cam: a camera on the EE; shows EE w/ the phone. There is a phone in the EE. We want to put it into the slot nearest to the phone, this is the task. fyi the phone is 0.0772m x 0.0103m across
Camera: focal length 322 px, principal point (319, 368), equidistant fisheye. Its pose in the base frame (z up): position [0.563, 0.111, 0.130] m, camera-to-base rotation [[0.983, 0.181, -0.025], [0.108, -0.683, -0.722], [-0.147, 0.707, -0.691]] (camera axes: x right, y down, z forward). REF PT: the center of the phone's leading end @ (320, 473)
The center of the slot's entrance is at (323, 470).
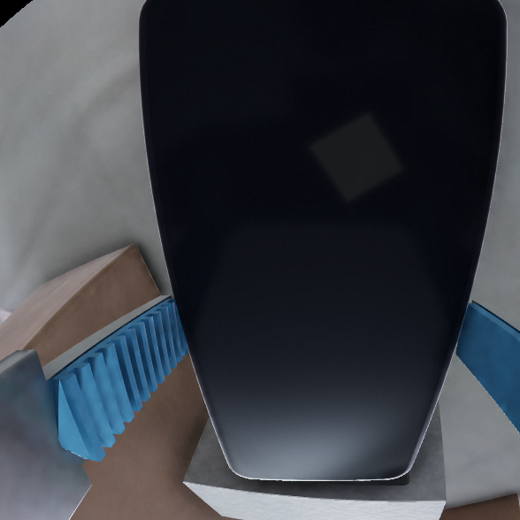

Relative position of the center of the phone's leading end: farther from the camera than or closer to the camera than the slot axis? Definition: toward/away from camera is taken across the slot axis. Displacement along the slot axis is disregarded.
Closer

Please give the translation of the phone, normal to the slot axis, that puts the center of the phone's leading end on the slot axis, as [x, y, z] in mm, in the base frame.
[-0.5, -0.1, -4.9]

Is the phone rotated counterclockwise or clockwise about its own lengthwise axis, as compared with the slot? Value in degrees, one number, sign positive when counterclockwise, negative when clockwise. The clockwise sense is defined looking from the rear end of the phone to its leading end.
9

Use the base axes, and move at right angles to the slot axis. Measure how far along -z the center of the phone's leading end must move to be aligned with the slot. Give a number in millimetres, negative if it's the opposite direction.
4.9

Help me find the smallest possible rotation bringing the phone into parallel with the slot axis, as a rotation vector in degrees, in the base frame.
[5, 1, 11]

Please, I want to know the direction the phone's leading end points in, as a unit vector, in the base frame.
[0.12, -0.99, 0.09]

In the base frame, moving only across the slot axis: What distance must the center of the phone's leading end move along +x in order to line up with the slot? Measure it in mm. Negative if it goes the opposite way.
-0.5

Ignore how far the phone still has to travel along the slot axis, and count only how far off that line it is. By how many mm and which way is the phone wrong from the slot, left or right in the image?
1.9 mm left

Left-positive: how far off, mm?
1.9 mm

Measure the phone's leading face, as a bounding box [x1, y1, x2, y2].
[242, 461, 397, 480]

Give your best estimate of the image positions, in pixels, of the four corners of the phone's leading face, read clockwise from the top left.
(245, 461), (394, 462), (397, 480), (242, 480)

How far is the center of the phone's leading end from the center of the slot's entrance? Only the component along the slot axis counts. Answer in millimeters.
7.4 mm

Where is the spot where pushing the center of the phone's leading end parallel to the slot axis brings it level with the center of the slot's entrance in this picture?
(323, 480)
